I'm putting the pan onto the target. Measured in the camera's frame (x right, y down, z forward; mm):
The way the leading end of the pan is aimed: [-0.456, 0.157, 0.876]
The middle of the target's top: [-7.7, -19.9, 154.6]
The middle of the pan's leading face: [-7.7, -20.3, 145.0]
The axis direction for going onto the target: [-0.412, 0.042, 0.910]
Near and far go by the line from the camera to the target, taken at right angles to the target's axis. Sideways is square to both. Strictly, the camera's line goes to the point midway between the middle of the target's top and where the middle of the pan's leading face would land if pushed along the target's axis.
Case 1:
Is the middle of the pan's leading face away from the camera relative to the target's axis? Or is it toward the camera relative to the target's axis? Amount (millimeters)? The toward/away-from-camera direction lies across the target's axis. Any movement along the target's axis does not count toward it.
4 mm toward

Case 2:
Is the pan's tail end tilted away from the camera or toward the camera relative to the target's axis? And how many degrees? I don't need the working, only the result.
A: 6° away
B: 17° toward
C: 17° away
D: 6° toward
A

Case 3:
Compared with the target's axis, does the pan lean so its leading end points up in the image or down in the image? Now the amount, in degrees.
5° down

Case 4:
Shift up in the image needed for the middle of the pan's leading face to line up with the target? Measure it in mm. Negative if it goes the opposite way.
-2
